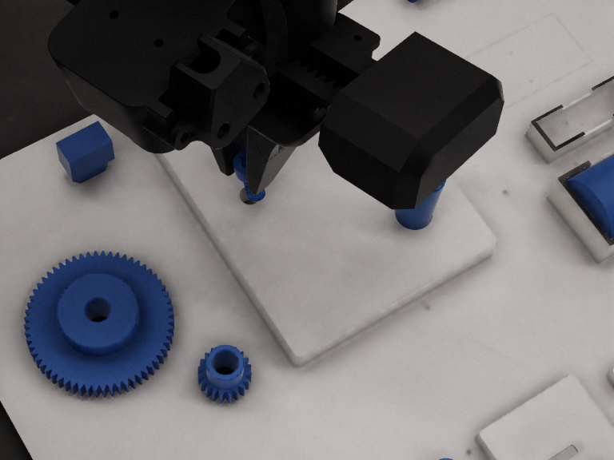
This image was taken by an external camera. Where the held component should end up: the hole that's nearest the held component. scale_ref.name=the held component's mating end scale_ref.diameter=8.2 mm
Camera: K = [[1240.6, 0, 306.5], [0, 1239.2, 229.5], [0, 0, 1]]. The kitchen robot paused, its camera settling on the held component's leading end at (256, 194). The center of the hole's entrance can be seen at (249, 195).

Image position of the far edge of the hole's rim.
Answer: (250, 186)
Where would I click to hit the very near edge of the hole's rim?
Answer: (248, 204)
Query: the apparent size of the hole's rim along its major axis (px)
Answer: 20
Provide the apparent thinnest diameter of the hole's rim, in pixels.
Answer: 18
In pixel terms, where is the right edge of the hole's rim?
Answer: (259, 196)
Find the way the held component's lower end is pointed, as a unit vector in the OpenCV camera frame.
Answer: [0.10, 0.47, 0.88]
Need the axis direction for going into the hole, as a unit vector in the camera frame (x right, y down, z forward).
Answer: [-0.08, 0.42, 0.90]
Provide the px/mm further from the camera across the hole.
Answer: 2.0
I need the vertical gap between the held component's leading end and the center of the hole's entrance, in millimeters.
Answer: 1.9
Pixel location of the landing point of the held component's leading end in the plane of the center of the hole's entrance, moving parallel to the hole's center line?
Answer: (256, 196)
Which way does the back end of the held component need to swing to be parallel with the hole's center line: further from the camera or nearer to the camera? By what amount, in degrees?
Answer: Can't tell exactly from this view: somewhere between 7 degrees nearer and 21 degrees further. I'd look again from closer, or from another side.
